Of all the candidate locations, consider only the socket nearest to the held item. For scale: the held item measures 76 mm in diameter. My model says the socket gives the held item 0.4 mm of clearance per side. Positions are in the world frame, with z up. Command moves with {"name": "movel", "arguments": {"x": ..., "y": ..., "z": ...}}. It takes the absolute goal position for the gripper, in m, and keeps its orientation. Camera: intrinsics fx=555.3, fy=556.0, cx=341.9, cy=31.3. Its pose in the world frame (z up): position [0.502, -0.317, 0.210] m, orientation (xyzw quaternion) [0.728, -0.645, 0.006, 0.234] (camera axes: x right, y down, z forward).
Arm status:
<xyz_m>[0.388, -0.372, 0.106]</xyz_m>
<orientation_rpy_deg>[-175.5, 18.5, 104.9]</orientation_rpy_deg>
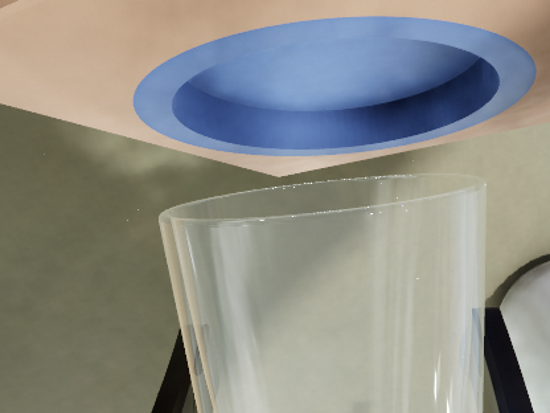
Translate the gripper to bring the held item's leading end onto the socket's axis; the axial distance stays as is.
{"name": "movel", "arguments": {"x": 0.395, "y": -0.373, "z": 0.113}}
